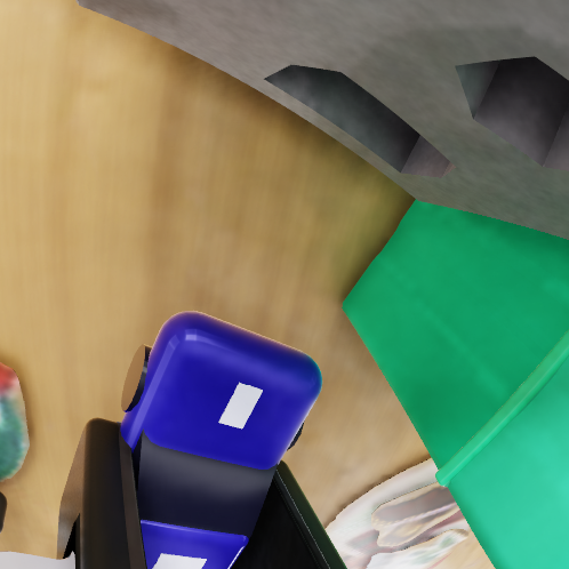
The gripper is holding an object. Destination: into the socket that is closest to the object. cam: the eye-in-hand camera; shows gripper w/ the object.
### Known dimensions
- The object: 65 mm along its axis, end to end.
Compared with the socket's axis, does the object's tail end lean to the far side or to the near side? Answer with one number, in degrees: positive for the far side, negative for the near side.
+1

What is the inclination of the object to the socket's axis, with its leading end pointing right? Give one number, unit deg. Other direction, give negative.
-1

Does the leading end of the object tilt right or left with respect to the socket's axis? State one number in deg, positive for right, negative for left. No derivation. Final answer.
-1

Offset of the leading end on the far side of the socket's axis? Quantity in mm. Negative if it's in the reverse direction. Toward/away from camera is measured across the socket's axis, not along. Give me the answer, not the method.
-2.9

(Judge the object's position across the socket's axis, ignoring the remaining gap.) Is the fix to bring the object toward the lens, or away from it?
Away from the lens, 2.9 mm.
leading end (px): (257, 335)
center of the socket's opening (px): (367, 124)
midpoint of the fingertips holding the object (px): (170, 482)
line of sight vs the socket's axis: 70°
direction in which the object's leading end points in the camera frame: [0.44, -0.85, -0.28]
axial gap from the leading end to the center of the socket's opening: 34.8 mm
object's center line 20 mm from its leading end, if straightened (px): (198, 447)
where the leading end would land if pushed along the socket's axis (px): (373, 119)
